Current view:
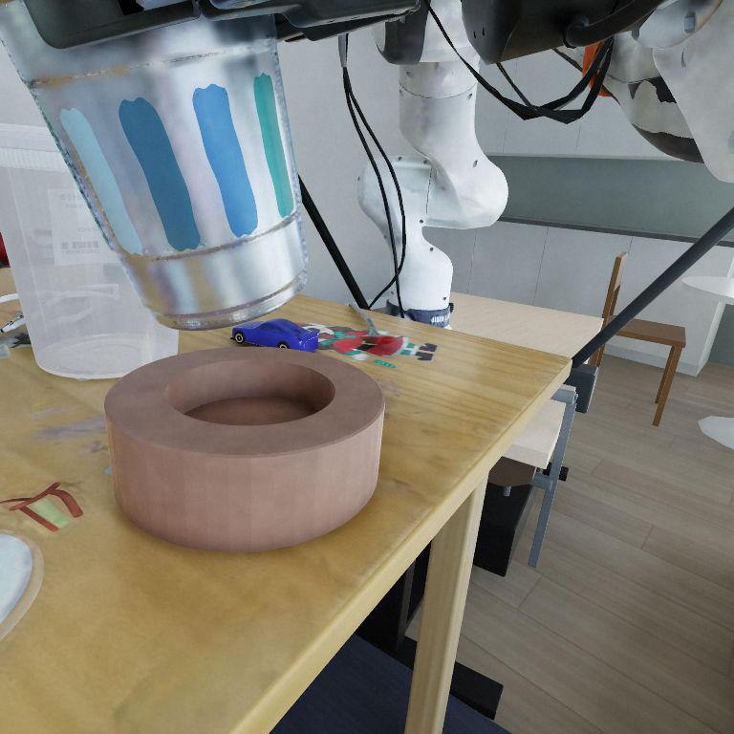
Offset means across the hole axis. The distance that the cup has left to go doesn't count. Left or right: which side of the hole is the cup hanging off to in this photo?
left
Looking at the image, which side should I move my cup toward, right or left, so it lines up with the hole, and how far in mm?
Right, 8.8 mm
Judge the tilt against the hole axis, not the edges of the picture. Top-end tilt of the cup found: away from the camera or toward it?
The top end is tilted 11° toward the camera.
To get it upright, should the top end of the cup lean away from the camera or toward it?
away
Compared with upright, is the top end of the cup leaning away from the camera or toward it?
toward
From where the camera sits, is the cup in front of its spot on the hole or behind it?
behind
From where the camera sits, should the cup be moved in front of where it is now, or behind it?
in front
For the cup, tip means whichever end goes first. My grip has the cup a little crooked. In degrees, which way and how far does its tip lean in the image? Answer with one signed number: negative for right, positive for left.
-15°
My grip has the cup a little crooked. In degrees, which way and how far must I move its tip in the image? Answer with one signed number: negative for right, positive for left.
15°
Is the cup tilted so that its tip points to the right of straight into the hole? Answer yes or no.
yes
